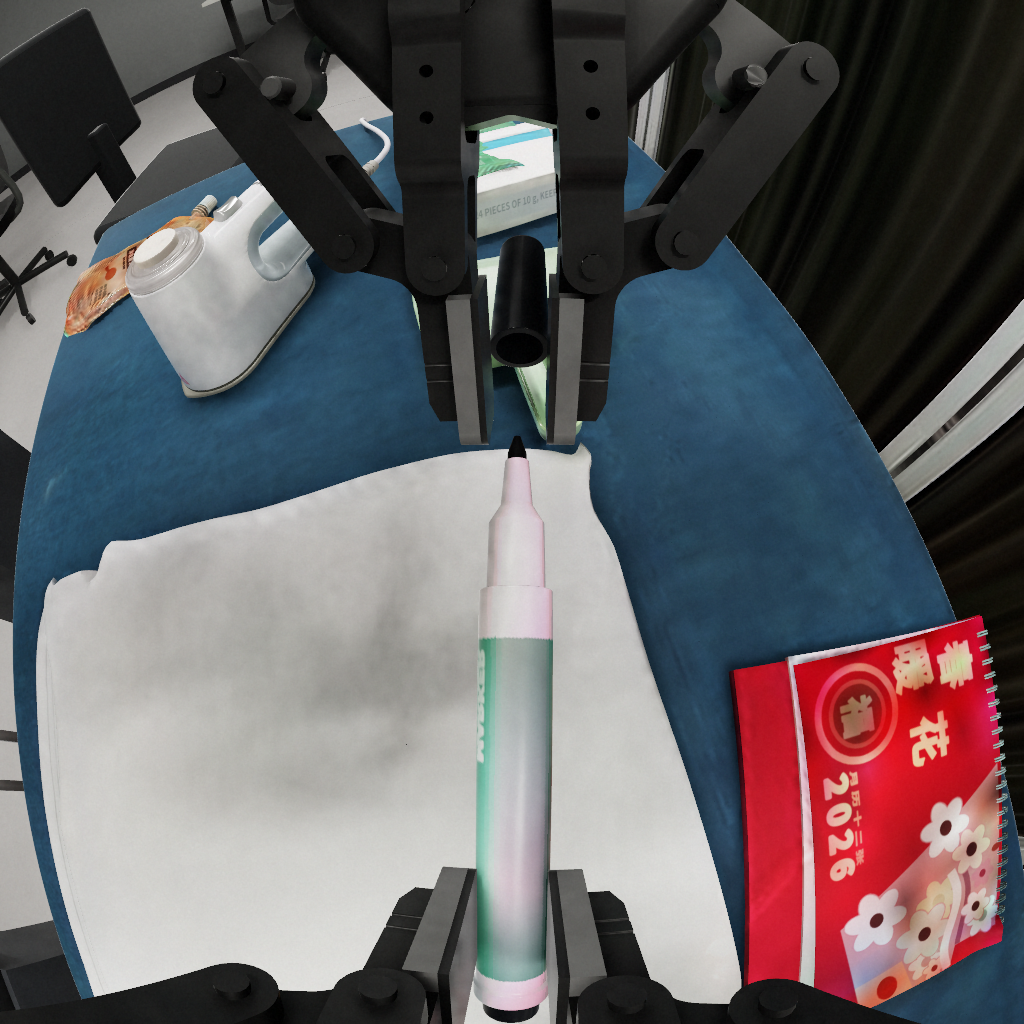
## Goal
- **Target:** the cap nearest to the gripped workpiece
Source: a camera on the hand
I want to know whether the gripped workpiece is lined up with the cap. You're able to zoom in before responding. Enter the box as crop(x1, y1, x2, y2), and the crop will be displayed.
crop(300, 240, 690, 630)
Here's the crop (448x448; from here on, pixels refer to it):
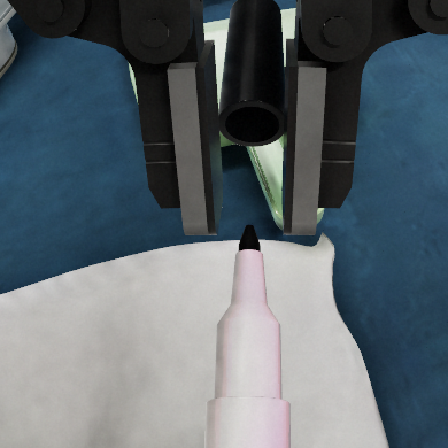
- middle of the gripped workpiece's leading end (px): (249, 226)
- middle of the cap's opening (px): (252, 125)
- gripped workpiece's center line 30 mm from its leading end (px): (248, 380)
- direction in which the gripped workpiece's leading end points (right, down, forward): [0.01, -0.95, 0.30]
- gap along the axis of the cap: 31.1 mm
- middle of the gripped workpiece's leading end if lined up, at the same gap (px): (248, 240)

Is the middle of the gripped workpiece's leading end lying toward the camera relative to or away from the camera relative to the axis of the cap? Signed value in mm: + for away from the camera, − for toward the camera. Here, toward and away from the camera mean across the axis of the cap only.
-5.2

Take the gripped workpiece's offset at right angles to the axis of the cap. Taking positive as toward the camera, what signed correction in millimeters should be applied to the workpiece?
-5.2 mm

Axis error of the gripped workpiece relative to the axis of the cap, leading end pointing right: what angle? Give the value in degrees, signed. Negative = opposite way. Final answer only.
-1

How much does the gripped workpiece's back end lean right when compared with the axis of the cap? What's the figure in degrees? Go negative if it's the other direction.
1

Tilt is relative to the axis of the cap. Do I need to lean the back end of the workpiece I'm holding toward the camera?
Yes.

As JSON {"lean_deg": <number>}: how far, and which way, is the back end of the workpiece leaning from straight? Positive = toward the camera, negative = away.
{"lean_deg": -7}
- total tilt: 7°
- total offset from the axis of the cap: 5.2 mm
